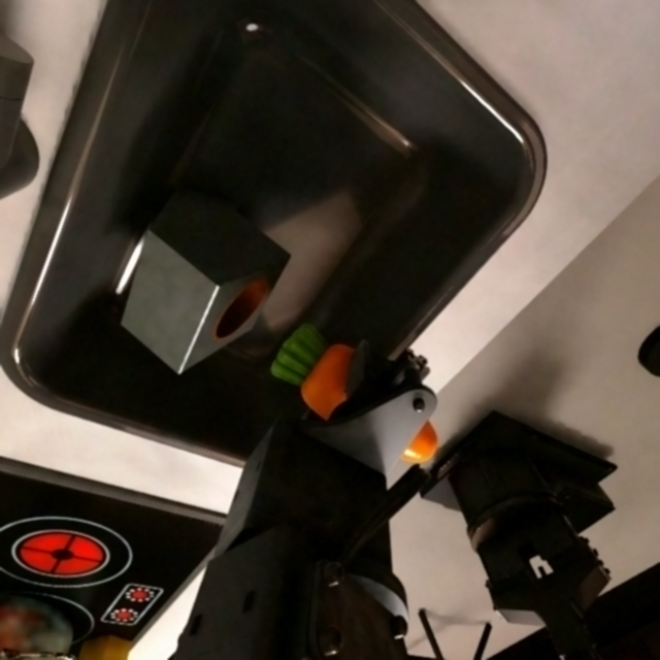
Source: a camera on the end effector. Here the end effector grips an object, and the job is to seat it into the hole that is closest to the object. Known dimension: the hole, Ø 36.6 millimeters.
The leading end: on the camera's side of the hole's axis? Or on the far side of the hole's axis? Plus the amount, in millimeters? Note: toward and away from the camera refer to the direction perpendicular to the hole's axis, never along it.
far side, 5 mm
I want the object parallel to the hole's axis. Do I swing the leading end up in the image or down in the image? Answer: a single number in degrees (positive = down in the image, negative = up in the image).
-3
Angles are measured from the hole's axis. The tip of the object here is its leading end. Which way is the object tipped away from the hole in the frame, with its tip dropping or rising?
dropping
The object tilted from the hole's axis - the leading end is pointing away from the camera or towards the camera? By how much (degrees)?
towards, 4°
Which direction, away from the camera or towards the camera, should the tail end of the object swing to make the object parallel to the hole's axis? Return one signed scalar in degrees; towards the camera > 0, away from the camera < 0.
4
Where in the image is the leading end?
(284, 342)
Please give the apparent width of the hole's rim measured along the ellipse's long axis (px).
74 px
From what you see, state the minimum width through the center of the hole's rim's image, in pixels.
23 px
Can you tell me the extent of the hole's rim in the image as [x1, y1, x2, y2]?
[216, 280, 266, 338]
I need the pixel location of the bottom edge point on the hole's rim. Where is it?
(218, 337)
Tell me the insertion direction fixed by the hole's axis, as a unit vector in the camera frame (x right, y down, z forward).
[-0.77, -0.62, 0.11]
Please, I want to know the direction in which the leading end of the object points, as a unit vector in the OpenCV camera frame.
[-0.81, -0.59, 0.05]
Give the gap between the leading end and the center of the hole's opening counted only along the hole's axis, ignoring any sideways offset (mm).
26 mm
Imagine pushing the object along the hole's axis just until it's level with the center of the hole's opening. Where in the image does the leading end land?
(245, 310)
